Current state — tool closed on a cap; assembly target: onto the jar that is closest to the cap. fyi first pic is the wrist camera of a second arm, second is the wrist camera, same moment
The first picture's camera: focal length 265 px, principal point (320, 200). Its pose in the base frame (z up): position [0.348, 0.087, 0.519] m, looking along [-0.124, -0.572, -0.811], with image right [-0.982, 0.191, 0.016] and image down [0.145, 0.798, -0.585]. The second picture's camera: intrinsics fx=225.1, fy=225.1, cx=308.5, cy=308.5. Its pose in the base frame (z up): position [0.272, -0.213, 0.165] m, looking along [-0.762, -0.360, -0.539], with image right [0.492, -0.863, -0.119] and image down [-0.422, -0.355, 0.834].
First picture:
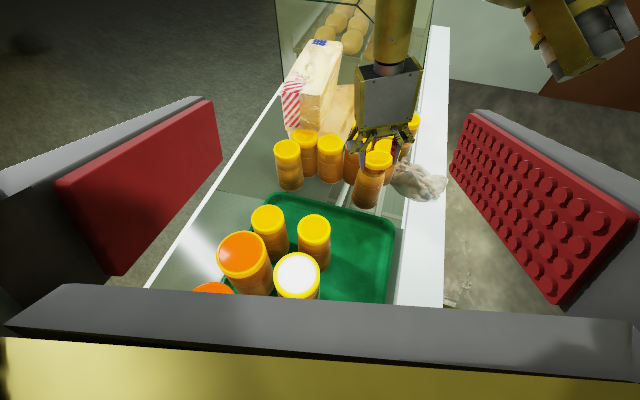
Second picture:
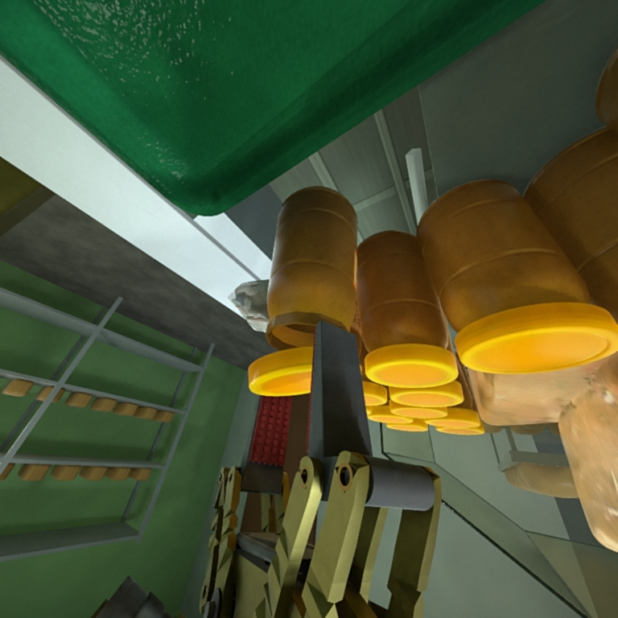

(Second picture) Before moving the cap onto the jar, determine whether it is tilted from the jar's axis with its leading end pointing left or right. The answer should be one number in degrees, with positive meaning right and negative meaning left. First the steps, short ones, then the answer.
Leading end at (298, 366)
10 mm back along its center line: (300, 382)
If it were straight, that would be at (296, 382)
The difference has a component of 4.5 px right
At about 1.71 px/mm, that's 4.5 / 1.71 = 2.6 mm
Its tail end leans asin(2.6 / 10) = 15° that way, so its leading end points left
Final answer: -15
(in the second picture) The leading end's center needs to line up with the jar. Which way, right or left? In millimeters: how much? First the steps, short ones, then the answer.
Leading end at (298, 366), jar at (307, 343)
Gap along the axis ≈ 12.7 mm
Pushed straight on, it lands at (301, 346)
Its miss has a component of 5.5 px left
Scale that way ≈ 1.6 px/mm
Offset = 5.5 / 1.6 = 3.4 mm
Final answer: right, 3.4 mm
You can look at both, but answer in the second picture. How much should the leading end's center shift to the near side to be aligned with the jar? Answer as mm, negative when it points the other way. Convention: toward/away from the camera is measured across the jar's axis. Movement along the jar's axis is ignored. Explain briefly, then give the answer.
The second picture: leading end at (298, 366), jar at (307, 343)
The first picture: leading end at (377, 161), jar at (373, 166)
Let g be the gap along the axis, d the offset away from the second picture's camera, and s the offset to the right in the second picture
s ≈ -3.4 mm
In the second picture it looks 14.0 mm out along the axis: 0.91 g + 0.4 d + 0.01 s = 14.0
In the first picture it looks 6.3 mm across the axis (right is positive): 0.59 d - 0.81 s = 6.3
Solving: g = 12.8 mm, d = 6.0 mm
Final answer: +6.0
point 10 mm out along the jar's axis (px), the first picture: (374, 162)
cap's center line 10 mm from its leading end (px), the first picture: (377, 157)
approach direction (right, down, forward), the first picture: [-0.02, 0.59, 0.81]
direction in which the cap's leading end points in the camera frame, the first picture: [0.13, 0.74, 0.66]
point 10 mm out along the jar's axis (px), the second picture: (305, 359)
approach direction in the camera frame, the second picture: [0.12, -0.83, 0.54]
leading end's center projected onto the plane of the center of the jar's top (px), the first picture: (376, 166)
